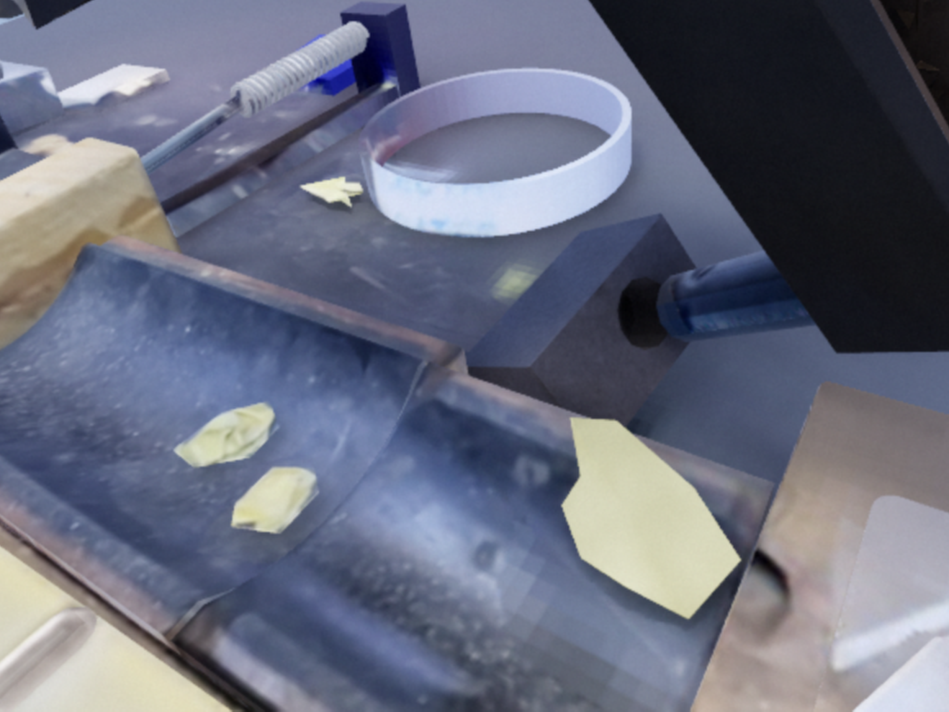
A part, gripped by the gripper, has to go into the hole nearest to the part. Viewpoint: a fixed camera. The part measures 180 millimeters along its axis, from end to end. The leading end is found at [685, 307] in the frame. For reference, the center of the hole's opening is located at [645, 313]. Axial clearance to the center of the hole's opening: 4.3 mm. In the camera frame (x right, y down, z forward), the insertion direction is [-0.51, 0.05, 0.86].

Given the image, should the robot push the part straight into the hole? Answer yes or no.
No. Tilt the part's back end 4° down in the image and 10° away from the camera, pivoting on its leading end. Move the part 0.6 mm down in the image and 7.0 mm towards the camera. Then guide it straight in.
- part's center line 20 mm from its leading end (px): [755, 293]
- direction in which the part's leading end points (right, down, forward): [-0.34, 0.11, 0.93]
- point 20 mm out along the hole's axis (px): [724, 307]
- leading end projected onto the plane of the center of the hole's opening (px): [670, 308]
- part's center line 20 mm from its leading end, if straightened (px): [770, 300]
